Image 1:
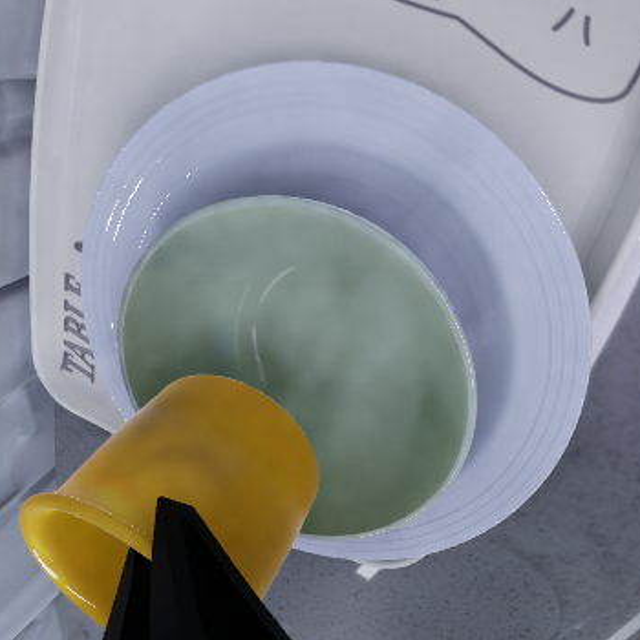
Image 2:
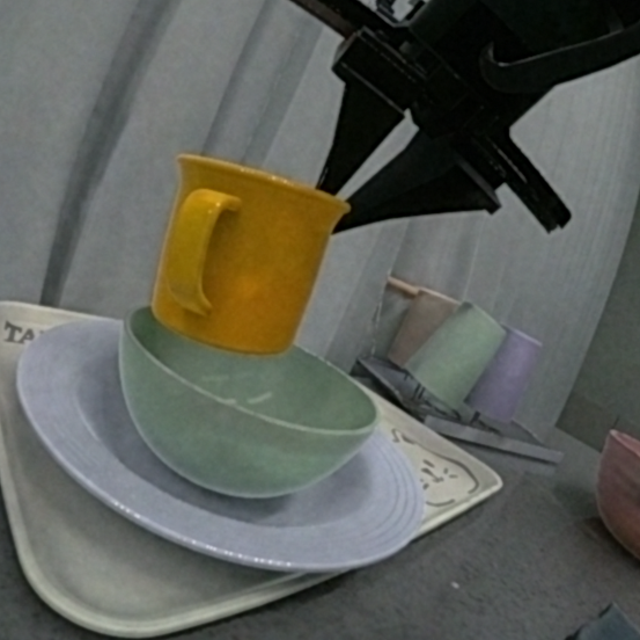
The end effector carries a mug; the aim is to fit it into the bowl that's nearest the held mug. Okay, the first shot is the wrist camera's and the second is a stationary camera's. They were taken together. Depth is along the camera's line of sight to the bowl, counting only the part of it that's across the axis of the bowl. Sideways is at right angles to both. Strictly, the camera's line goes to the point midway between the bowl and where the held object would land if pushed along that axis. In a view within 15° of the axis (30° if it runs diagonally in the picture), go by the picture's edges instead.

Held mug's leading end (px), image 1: (233, 452)
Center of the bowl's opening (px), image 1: (276, 394)
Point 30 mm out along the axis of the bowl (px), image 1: (239, 438)
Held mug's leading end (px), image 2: (221, 326)
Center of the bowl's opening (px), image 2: (256, 358)
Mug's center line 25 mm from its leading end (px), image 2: (236, 275)
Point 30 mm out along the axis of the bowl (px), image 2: (279, 303)
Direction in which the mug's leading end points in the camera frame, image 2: [-0.28, 0.92, 0.27]
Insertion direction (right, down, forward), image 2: [-0.36, 0.91, 0.20]
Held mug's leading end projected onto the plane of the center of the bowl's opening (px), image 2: (213, 348)
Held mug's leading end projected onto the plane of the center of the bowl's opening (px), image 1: (247, 435)
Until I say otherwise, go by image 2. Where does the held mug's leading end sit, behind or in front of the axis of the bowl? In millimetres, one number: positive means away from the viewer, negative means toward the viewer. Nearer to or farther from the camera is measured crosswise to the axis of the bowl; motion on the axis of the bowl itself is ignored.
-11.1
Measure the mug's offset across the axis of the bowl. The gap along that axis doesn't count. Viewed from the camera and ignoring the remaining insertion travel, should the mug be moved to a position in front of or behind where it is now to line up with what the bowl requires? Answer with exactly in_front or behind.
behind
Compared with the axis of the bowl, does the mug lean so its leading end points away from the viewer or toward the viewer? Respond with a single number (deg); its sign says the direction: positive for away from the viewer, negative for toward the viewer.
4
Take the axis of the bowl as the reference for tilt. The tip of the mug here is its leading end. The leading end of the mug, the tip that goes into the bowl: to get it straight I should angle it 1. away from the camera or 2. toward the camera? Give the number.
2
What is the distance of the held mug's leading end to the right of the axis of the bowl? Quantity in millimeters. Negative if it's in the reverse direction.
-21.5
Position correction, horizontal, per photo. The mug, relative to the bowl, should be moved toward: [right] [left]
Right
